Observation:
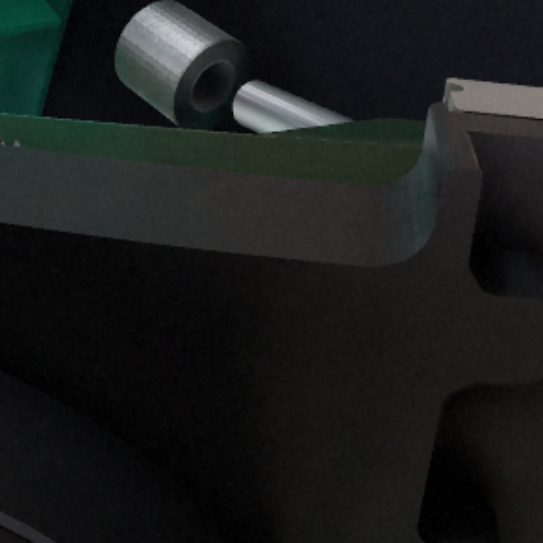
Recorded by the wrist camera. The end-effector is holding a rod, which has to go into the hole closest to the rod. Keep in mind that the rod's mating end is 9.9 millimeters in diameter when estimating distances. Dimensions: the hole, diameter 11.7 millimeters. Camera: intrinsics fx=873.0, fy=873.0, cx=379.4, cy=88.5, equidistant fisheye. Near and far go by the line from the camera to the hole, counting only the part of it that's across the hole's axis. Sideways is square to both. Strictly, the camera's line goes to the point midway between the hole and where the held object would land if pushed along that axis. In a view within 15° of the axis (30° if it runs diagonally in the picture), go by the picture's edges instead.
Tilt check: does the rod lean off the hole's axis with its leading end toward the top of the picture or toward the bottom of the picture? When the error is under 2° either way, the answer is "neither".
Down
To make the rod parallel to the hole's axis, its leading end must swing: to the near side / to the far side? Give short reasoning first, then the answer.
If it were straight, the rod would be seen about 55° from end-on
It's seen about 43° from end-on
Its back end leans 55 - 43 = 12° to the near side, so its leading end points to the far side
Final answer: Near side
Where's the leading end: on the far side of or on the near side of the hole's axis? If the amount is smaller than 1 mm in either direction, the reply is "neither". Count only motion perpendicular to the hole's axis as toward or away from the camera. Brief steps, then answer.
Leading end at (249, 101), hole at (213, 87)
Gap along the axis ≈ 6.8 mm
Pushed straight in, it lands at (227, 87)
Its miss has a component of 11.6 px to the far side
Scale that way ≈ 2.87 px/mm
Offset = 11.6 / 2.87 = 4.0 mm
Final answer: Far side
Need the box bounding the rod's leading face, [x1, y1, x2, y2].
[230, 78, 267, 124]
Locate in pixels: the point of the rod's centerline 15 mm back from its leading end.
(296, 123)
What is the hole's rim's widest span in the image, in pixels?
56 px
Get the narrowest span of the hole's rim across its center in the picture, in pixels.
34 px
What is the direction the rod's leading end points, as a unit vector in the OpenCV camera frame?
[-0.72, -0.27, 0.63]
